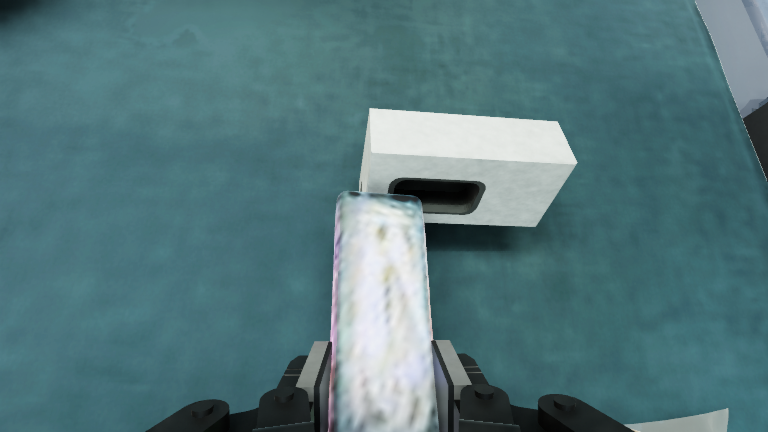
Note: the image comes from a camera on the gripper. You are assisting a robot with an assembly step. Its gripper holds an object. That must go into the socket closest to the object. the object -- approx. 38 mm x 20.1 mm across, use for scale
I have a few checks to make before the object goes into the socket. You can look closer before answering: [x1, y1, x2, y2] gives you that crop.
[160, 42, 550, 432]
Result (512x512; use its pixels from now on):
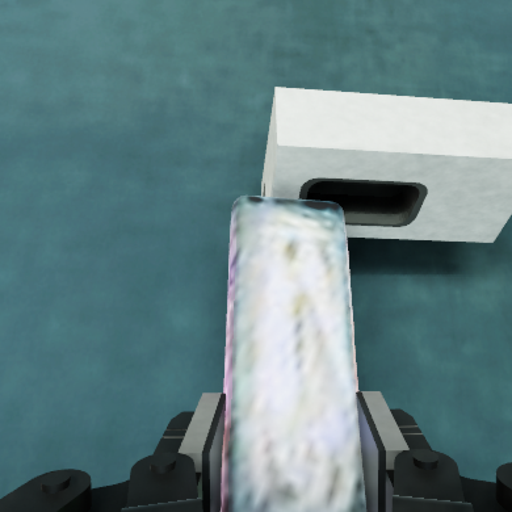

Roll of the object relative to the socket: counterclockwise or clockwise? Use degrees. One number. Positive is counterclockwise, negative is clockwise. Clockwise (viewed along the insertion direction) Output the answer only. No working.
-1

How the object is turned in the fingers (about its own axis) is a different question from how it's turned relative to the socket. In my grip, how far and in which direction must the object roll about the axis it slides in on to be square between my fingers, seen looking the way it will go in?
7° counterclockwise

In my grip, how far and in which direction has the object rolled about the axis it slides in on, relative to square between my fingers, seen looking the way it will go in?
7° clockwise

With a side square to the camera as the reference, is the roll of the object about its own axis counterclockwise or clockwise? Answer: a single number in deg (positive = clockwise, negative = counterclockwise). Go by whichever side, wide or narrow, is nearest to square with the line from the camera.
8

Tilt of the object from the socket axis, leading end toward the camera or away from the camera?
toward

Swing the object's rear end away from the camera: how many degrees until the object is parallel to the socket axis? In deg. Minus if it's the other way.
-3

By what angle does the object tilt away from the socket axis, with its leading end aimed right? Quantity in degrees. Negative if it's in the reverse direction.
1

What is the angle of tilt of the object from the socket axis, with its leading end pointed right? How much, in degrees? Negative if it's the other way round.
1

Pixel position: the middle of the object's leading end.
x=285, y=210

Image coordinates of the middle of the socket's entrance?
x=360, y=203

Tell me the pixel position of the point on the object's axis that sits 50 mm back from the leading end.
x=289, y=343

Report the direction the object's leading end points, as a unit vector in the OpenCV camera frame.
[-0.03, -0.81, 0.59]

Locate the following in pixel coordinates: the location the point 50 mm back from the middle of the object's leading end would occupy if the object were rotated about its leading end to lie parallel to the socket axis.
x=291, y=340

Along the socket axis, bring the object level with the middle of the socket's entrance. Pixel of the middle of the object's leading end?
x=285, y=207

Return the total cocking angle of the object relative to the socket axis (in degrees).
3 degrees
